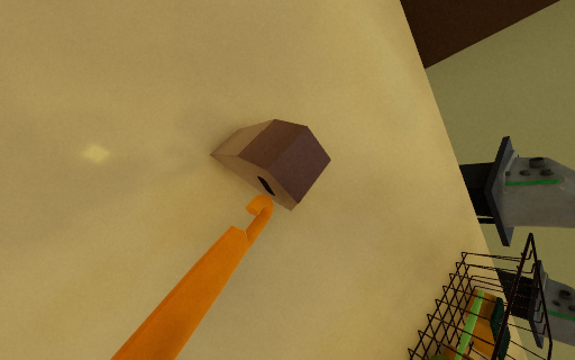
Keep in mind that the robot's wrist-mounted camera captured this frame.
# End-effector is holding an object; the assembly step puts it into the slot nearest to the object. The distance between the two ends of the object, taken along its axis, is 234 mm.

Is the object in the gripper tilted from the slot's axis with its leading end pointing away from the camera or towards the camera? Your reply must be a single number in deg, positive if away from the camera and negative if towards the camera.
23
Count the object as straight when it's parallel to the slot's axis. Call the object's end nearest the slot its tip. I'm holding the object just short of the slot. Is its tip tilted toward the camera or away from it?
Away from the camera.
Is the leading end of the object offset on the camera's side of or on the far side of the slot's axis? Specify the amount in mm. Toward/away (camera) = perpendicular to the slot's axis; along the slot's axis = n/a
Hard to tell from this view: somewhere between 7.0 mm to the camera's side and 5.0 mm to the far side. A closer look or another angle would help.
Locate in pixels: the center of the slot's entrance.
(266, 186)
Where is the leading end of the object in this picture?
(269, 199)
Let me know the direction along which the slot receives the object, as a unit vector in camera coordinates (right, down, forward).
[0.60, -0.72, 0.34]
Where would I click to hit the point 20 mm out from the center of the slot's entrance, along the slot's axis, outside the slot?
(241, 214)
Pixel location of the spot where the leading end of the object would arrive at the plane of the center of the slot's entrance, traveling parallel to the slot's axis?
(276, 192)
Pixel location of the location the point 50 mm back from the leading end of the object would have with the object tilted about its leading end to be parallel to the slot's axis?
(195, 289)
